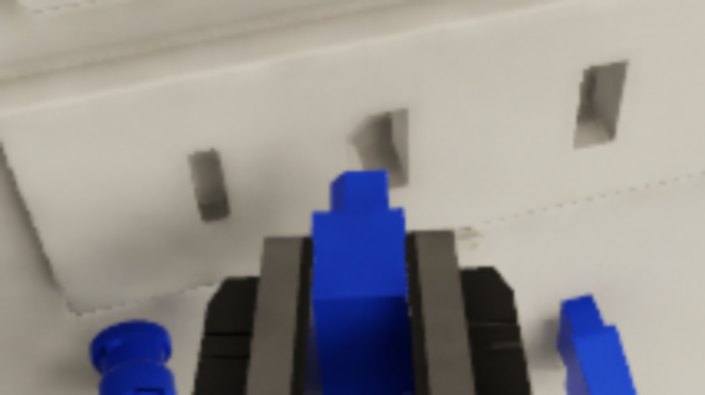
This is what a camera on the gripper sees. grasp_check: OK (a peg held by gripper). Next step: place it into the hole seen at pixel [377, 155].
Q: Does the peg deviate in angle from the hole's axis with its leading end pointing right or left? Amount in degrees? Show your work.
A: Leading end at (361, 212)
20 mm back along its center line: (363, 318)
If it were straight, that would be at (397, 324)
The difference has a component of 30.1 px left
At about 7.49 px/mm, that's 30.1 / 7.49 = 4.0 mm
Its rear end leans asin(4.0 / 20) = 12° that way, so its leading end points right
Answer: 12° right
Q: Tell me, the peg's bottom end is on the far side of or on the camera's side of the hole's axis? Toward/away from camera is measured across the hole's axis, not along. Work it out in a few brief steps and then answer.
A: Leading end at (361, 212), hole at (377, 155)
Gap along the axis ≈ 17.0 mm
Pushed straight in, it lands at (334, 129)
Its miss has a component of 38.6 px towards the camera
Scale that way ≈ 4.22 px/mm
Offset = 38.6 / 4.22 = 9.1 mm
Answer: camera's side
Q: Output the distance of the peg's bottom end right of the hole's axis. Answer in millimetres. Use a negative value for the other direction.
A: -5.1
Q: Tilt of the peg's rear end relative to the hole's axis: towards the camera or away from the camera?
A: towards
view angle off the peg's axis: 45°
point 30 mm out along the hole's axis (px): (429, 306)
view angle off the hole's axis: 50°
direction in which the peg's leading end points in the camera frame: [-0.04, -0.70, 0.71]
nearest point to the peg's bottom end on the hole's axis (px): (405, 237)
